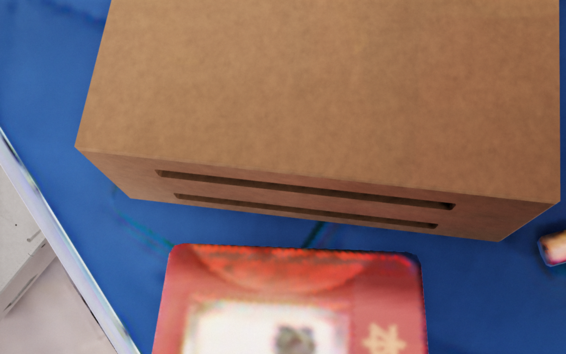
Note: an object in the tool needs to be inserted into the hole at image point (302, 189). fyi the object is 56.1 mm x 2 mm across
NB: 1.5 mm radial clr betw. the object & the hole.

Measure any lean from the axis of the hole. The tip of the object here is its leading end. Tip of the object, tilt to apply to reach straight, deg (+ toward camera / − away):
16°
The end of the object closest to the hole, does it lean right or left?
It leans left.
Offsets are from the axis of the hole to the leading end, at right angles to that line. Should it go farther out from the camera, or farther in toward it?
Farther in toward the camera, 20 mm.
